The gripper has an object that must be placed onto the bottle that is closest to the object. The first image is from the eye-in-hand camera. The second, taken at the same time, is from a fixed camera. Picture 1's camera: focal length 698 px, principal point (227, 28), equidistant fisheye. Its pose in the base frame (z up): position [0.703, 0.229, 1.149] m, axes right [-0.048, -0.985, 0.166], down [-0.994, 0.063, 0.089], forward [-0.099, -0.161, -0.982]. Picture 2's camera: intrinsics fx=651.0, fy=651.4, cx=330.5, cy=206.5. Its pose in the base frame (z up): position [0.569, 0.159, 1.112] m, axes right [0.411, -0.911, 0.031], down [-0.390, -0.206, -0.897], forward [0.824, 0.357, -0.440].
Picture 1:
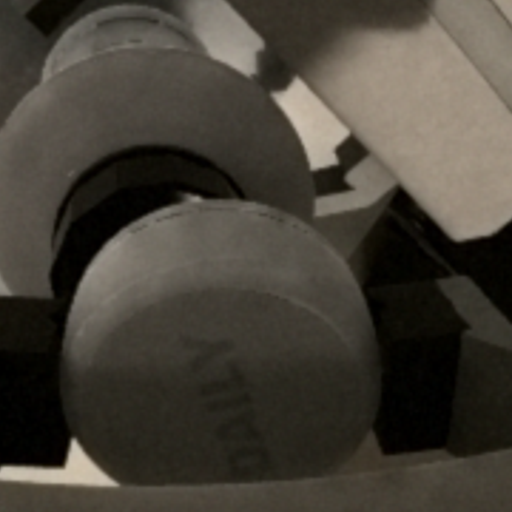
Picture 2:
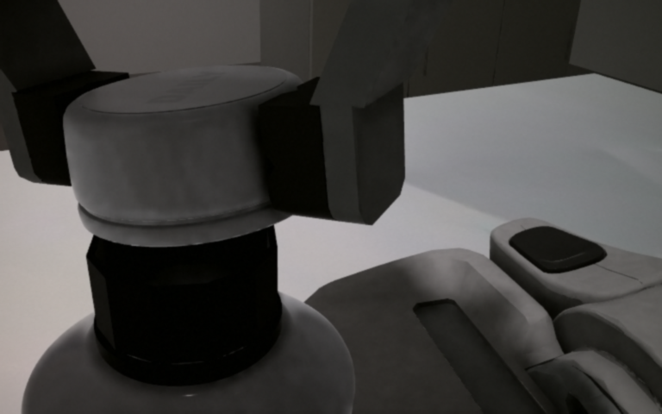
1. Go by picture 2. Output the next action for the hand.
Tilt the object's rear end 5.6° right and 4.7° to the near side, pivoting on its leading end. Move the object 3.9 mm left and 5.7 mm to the far side. Then slide it straight on.
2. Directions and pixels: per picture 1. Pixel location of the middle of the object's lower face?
(218, 331)
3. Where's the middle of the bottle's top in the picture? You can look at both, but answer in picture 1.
(163, 287)
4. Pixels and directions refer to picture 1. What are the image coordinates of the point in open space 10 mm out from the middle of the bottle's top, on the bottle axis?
(169, 318)
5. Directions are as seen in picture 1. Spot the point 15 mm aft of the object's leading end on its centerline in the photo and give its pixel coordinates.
(221, 392)
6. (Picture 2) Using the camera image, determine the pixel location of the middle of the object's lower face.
(204, 195)
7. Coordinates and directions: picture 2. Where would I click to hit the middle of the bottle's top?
(185, 239)
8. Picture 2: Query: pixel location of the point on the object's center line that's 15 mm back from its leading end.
(189, 109)
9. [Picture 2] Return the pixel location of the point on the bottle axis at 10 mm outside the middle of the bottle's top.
(181, 190)
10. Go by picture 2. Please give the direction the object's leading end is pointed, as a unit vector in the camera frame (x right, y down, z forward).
[0.08, 0.92, 0.39]
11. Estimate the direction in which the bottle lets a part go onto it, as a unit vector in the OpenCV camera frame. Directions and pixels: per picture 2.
[-0.03, 0.90, 0.44]
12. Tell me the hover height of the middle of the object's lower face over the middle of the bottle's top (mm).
11.3 mm
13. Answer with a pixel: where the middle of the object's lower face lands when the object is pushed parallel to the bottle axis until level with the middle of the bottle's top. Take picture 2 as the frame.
(207, 252)
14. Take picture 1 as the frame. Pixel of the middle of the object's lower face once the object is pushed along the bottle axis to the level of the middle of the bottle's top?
(206, 296)
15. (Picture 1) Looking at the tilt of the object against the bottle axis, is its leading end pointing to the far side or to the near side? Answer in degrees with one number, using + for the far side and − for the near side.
1.5
